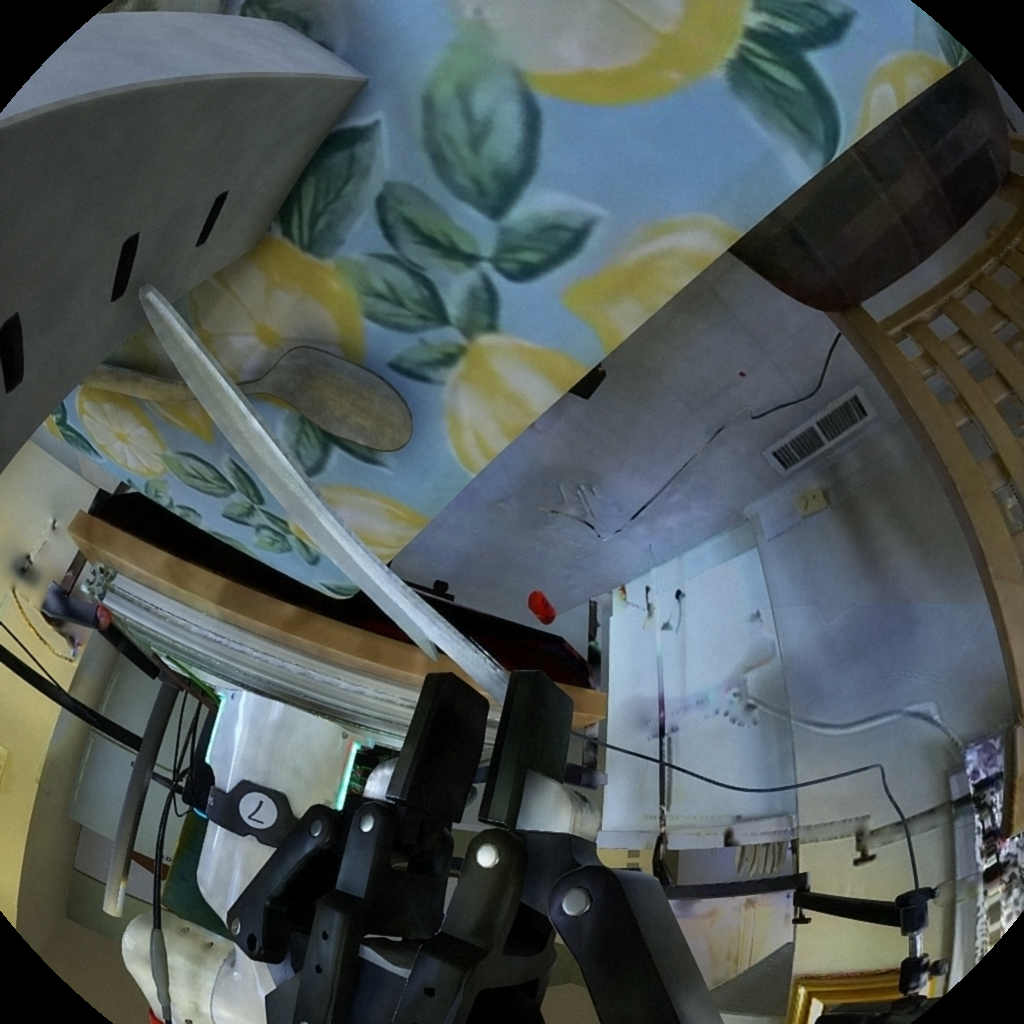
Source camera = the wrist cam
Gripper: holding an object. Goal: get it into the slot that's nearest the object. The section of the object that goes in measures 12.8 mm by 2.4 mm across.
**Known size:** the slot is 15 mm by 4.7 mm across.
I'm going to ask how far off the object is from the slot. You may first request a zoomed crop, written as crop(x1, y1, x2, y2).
crop(60, 170, 320, 430)
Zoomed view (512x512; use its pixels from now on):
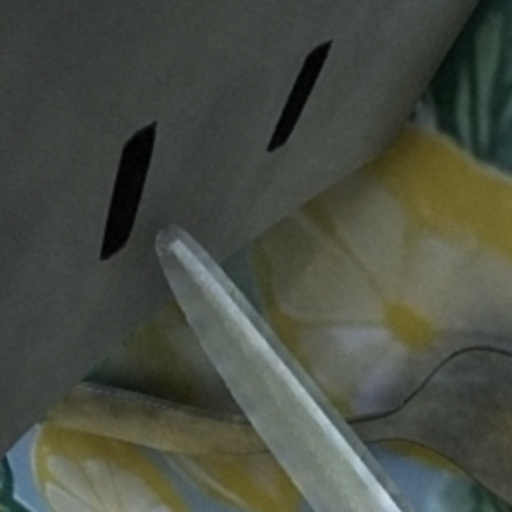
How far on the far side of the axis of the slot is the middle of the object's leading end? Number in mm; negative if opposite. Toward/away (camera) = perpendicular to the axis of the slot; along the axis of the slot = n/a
7
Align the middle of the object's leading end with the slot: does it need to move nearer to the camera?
Yes
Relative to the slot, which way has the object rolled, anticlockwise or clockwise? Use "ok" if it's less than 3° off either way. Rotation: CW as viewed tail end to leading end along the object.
Anticlockwise
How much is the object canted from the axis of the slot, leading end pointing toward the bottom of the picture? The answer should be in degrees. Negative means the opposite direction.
-14
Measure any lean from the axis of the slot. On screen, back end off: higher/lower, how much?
Lower, 14°
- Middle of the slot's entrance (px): (127, 193)
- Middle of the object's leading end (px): (159, 232)
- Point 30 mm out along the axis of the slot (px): (339, 356)
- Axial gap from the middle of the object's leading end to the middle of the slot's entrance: 3 mm
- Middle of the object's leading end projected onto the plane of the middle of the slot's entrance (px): (144, 219)
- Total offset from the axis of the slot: 7 mm
